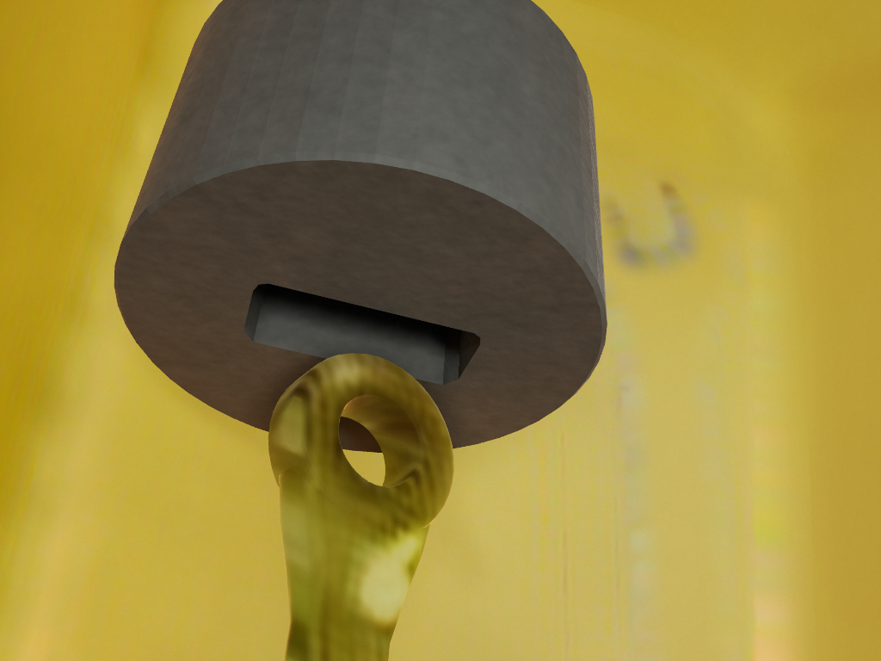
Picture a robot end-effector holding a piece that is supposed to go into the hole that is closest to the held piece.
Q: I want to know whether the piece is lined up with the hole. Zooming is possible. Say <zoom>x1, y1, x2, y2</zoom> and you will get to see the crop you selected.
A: <zoom>100, 161, 600, 661</zoom>
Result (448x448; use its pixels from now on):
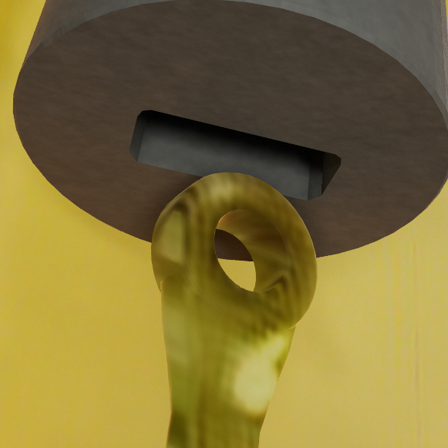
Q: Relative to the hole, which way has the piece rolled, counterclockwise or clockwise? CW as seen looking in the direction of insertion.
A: clockwise
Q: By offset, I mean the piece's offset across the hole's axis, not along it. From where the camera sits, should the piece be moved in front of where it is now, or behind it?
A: in front
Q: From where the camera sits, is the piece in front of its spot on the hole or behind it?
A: behind
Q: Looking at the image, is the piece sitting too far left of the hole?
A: No
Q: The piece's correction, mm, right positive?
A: -2.0 mm
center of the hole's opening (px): (234, 158)
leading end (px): (245, 186)
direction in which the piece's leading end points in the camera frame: [0.06, -0.81, 0.58]
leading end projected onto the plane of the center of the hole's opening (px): (246, 179)
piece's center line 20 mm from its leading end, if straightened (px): (228, 318)
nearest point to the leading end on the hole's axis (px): (233, 165)
